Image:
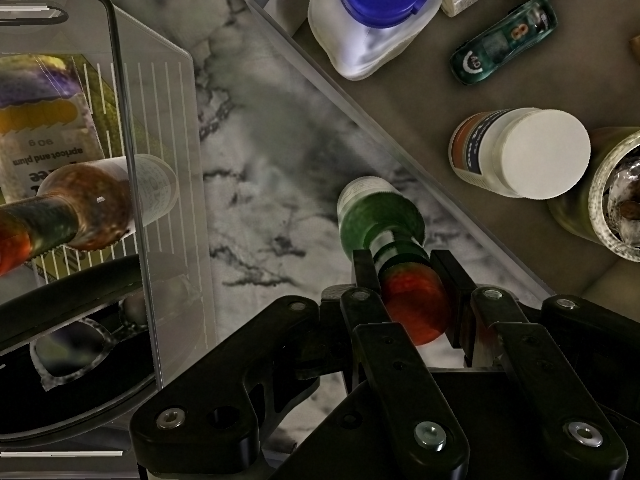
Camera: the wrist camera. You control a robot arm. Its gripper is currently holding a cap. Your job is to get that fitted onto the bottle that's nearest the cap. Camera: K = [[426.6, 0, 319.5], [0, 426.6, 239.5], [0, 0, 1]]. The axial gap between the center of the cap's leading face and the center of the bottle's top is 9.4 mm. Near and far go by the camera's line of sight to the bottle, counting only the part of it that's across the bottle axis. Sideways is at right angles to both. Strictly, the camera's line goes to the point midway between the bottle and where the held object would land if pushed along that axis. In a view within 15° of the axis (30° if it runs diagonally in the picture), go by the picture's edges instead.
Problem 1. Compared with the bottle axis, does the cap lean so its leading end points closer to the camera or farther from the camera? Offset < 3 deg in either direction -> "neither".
Closer
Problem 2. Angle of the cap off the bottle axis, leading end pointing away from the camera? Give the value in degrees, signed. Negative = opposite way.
-14
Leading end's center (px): (406, 292)
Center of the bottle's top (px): (406, 281)
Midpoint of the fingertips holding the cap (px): (398, 272)
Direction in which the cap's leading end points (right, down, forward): [-0.01, -0.48, 0.88]
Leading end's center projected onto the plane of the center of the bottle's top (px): (402, 283)
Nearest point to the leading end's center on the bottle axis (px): (410, 289)
